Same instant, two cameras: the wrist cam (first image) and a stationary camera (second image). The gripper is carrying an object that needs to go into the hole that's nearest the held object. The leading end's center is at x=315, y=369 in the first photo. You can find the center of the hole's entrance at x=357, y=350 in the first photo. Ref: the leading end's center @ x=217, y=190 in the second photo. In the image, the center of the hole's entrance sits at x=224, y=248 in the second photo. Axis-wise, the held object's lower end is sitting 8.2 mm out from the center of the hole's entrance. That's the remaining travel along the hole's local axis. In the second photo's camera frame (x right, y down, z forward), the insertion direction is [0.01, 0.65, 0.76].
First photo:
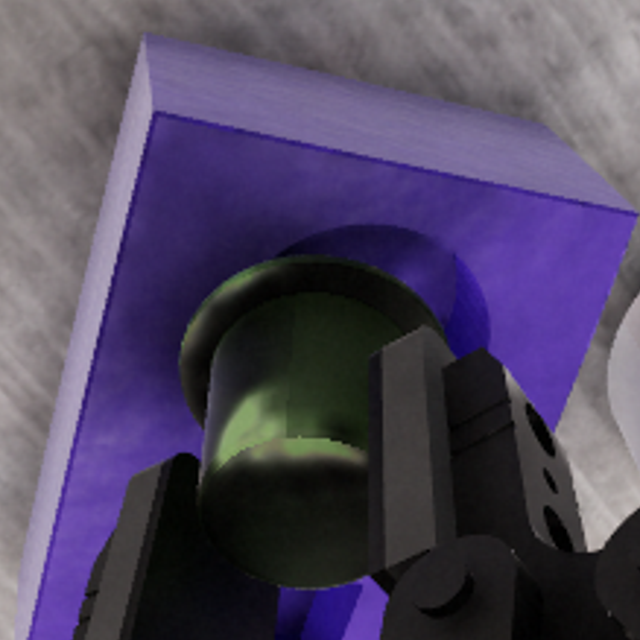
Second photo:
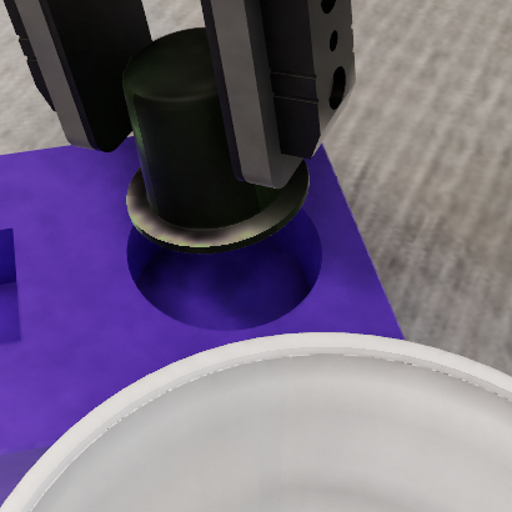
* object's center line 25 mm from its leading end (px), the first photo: x=306, y=499
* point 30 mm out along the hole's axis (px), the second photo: x=227, y=132
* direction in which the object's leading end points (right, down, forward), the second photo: [0.18, 0.73, 0.66]
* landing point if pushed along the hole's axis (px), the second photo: x=217, y=218
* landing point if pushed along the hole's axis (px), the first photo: x=305, y=339

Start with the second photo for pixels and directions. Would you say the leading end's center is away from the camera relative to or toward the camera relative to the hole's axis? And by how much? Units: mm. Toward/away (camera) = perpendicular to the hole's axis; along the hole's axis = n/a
away, 7.3 mm

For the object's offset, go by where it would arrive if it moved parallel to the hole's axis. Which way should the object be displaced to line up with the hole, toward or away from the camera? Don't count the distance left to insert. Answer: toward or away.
toward

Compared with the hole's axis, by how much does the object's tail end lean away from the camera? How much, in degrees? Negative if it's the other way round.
7

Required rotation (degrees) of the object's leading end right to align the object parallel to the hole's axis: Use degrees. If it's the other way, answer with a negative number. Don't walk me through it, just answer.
-10

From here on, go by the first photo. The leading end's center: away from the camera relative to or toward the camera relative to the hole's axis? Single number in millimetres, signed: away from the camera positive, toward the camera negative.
-4.3

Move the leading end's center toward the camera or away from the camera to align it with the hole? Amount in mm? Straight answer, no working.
away, 4.3 mm
